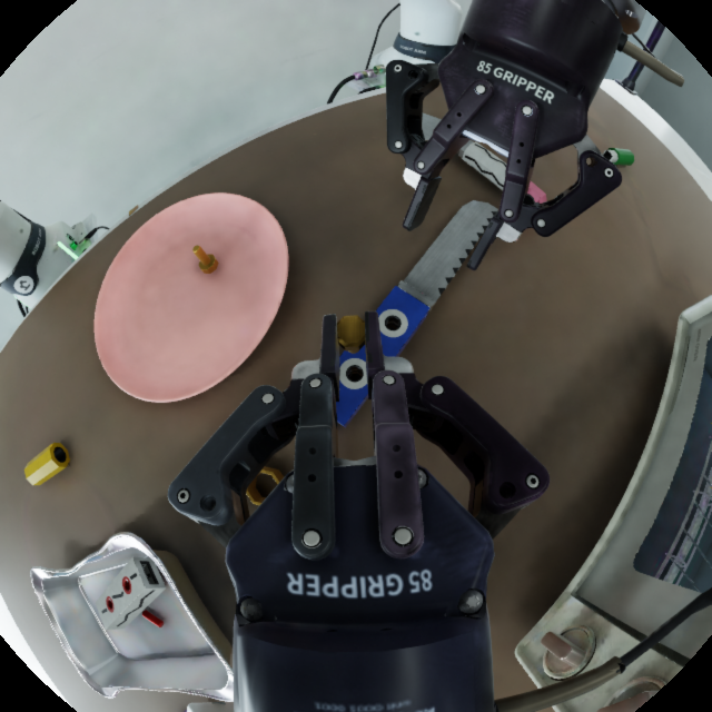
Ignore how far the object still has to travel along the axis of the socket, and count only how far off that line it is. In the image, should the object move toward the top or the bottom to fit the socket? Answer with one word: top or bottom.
bottom

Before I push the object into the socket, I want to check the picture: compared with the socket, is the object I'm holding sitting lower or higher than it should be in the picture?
higher
